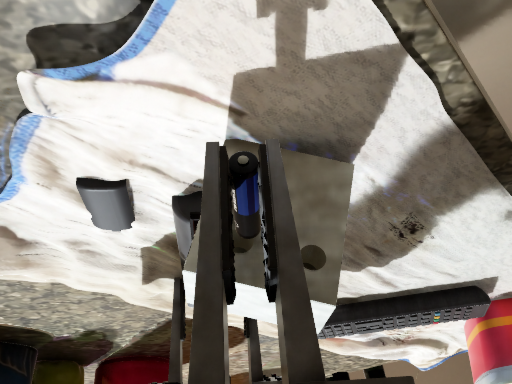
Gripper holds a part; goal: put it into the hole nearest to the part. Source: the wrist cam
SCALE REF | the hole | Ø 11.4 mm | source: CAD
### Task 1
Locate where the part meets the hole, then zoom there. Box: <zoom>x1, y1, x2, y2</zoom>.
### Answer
<zoom>190, 170, 300, 280</zoom>
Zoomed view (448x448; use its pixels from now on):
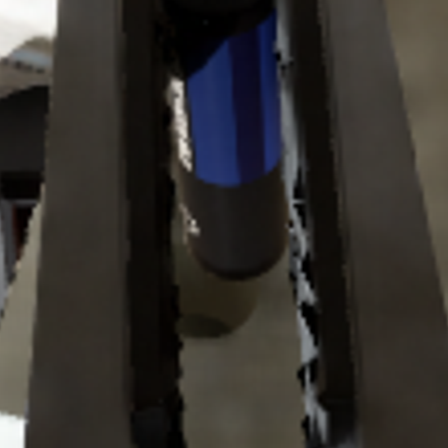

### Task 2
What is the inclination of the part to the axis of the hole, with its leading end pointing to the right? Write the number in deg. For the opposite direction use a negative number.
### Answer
+6

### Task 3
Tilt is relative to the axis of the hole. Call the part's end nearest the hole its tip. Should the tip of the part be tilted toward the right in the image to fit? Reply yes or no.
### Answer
no

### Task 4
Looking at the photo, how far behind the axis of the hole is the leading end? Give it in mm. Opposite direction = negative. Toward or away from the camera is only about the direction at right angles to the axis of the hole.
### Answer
+2.1

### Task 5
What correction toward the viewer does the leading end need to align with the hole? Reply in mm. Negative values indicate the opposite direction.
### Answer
+2.1

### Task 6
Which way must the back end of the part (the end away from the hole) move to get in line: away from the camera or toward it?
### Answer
Toward it

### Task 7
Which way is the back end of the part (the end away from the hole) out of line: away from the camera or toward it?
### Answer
Away from the camera
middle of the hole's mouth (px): (203, 287)
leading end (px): (237, 240)
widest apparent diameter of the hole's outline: 112 px
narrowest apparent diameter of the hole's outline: 101 px
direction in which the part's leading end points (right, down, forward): [0.03, 0.58, 0.81]
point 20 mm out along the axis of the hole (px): (213, 191)
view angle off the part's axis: 31°
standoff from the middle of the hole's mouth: 6.9 mm
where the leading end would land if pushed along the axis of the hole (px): (233, 272)
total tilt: 7°
